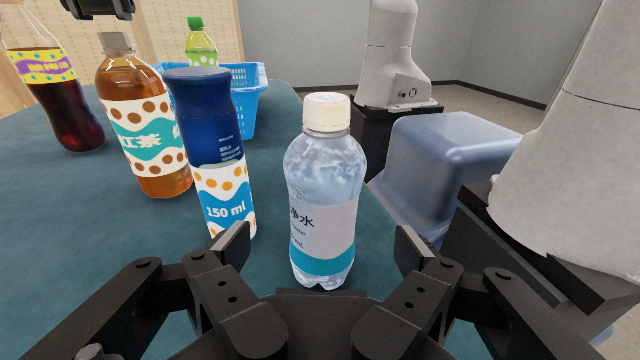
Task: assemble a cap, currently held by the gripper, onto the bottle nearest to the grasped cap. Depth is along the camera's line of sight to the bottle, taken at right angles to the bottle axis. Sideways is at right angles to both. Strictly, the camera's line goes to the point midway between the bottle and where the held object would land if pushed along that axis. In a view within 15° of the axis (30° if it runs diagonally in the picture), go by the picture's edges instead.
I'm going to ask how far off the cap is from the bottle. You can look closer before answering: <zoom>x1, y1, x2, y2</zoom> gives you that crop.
<zoom>50, 0, 150, 100</zoom>
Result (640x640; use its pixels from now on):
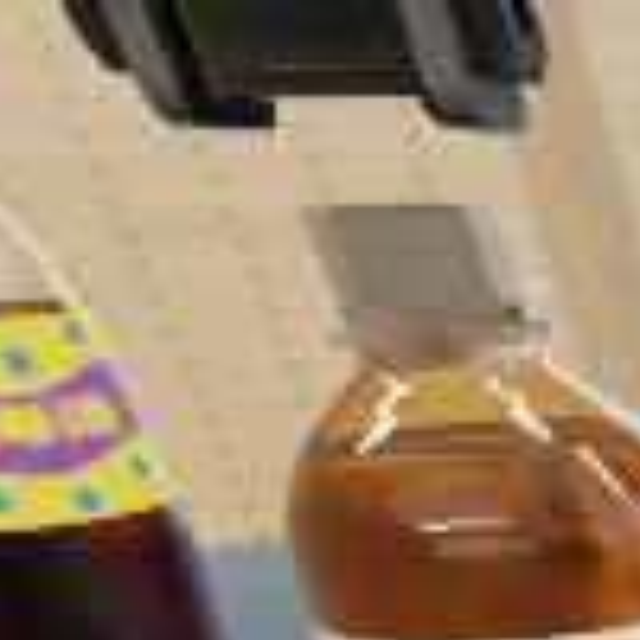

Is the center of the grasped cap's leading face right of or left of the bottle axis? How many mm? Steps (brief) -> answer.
Leading end at x=339, y=94, bottle at x=396, y=205
Gap along the axis ≈ 14.6 mm
Pushed straight on, it lands at x=381, y=205
Its miss has a component of 14.6 px left
Scale that way ≈ 7.79 px/mm
Offset = 14.6 / 7.79 = 1.9 mm
So: left, 1.9 mm

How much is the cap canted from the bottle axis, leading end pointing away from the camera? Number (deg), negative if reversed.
1

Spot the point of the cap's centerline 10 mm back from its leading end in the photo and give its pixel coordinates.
x=307, y=14

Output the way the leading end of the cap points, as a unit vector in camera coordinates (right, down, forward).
[-0.01, 0.82, 0.57]

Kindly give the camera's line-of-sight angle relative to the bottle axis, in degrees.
88°

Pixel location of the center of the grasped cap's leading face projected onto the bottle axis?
x=355, y=94

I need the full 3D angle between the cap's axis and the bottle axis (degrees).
2°
